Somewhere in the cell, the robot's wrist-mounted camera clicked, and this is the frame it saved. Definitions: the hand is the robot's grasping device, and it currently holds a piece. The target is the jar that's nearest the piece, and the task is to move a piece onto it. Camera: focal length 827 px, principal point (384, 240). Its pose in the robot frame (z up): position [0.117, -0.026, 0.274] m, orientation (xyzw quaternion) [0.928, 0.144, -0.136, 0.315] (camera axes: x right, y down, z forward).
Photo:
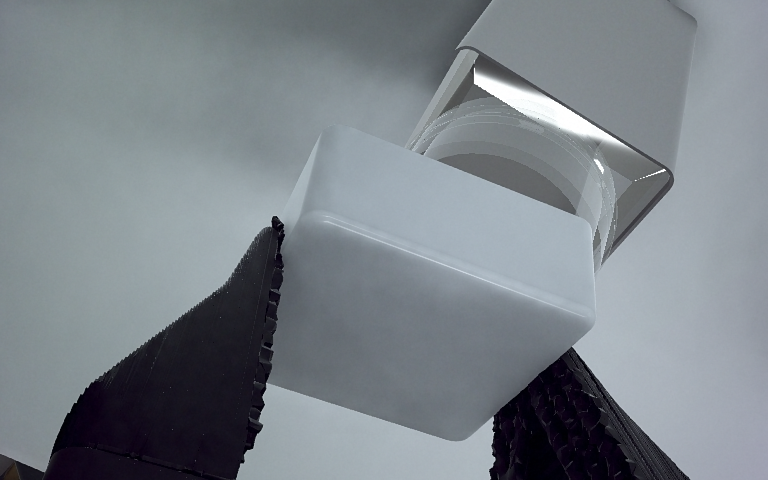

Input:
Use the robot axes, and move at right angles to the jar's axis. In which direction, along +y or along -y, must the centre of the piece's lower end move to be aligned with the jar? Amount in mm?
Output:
1.9 mm +y

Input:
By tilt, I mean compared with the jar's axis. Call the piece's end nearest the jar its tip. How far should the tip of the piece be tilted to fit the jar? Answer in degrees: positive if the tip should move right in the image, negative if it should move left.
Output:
+16°

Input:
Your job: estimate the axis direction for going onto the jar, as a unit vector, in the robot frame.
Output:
[0.00, 0.00, -1.00]

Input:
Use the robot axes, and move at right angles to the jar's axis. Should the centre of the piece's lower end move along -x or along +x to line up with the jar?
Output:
+x

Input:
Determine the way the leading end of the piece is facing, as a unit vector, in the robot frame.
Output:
[-0.26, 0.18, -0.95]

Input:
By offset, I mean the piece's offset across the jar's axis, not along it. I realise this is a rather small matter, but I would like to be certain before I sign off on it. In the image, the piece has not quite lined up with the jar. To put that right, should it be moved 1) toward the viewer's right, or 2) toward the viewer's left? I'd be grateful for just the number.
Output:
1

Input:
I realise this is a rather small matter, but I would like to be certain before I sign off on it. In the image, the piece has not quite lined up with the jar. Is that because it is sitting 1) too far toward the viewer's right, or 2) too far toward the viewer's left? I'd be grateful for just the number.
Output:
2

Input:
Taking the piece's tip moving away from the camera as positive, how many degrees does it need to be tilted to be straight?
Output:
9°

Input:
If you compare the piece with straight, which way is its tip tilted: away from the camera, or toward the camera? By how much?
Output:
Toward the camera, 9 degrees

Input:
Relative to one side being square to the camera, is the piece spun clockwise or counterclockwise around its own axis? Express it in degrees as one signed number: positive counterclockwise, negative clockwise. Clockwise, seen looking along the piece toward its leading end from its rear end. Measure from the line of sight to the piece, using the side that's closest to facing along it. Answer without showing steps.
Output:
-19

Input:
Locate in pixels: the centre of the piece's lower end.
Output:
(408, 257)

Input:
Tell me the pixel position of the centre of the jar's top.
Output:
(485, 242)

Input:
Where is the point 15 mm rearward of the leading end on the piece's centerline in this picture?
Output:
(401, 311)

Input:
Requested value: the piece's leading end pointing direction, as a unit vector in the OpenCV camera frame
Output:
[0.12, -0.75, 0.66]

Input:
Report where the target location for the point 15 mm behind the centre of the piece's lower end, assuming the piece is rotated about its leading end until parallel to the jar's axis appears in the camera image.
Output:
(385, 297)
